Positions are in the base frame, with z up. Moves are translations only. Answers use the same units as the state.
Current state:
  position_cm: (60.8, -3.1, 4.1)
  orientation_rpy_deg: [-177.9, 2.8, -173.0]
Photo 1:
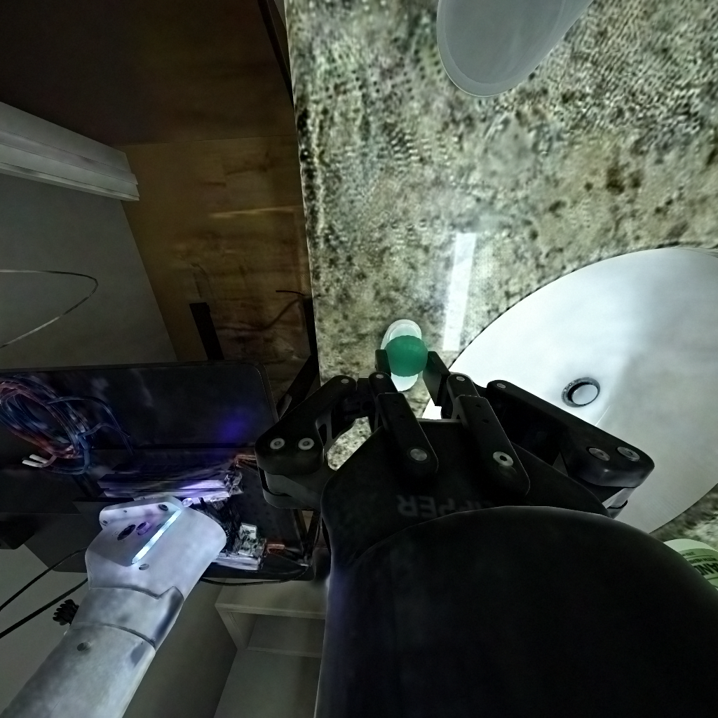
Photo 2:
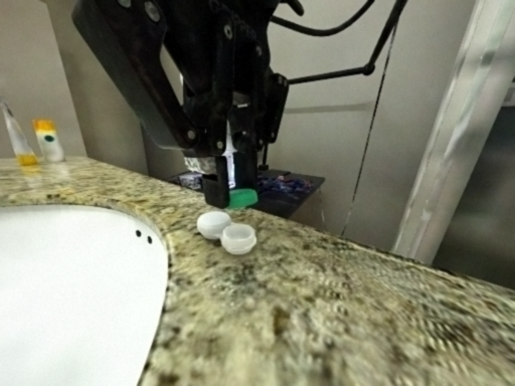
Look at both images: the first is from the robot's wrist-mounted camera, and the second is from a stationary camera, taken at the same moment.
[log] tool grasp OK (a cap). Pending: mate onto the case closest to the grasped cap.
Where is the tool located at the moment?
(60.8, -3.1, 4.1)
